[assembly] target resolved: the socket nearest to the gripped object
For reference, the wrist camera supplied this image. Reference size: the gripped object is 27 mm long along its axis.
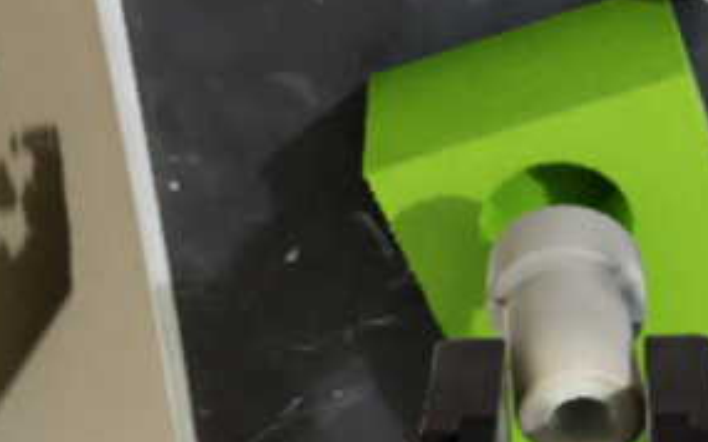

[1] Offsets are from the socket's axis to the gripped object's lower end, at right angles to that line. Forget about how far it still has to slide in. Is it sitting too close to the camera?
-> Yes
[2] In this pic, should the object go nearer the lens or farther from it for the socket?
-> Farther
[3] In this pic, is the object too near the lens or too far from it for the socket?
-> Too near
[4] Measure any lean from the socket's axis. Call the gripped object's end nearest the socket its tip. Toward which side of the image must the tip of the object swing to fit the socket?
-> Left
